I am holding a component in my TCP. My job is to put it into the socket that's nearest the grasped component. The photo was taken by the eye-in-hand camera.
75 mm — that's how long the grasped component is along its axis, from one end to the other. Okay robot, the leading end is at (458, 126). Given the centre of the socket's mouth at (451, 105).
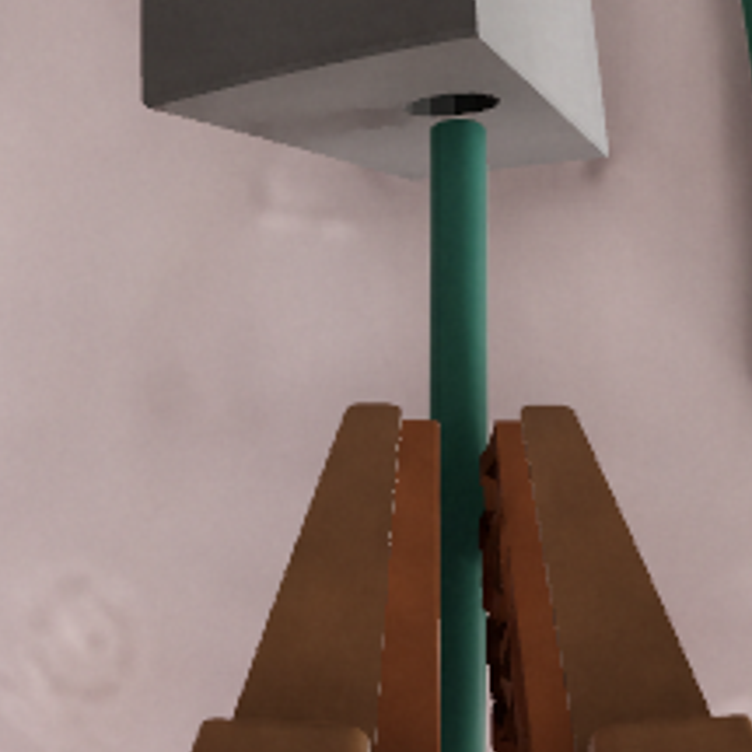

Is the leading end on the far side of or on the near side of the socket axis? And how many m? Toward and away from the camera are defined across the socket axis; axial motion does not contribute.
0.000 m
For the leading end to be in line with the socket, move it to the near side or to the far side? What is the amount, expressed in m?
0.000 m
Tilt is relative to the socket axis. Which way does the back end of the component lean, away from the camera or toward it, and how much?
Toward the camera, 7 degrees.
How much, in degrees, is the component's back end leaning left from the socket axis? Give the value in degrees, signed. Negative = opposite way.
5
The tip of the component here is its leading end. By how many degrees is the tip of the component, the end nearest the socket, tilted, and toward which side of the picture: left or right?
5° to the right
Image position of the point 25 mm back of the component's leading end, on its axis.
(458, 414)
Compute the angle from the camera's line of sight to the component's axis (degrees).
71
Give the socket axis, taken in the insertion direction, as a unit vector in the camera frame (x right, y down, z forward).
[-0.08, -1.00, -0.03]
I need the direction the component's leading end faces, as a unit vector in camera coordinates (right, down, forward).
[0.00, -1.00, 0.08]
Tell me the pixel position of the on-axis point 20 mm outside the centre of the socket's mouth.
(470, 331)
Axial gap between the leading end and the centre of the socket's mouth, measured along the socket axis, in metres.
0.002 m
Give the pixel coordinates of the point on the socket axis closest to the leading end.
(453, 126)
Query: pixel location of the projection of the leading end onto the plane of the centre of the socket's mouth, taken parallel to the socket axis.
(456, 105)
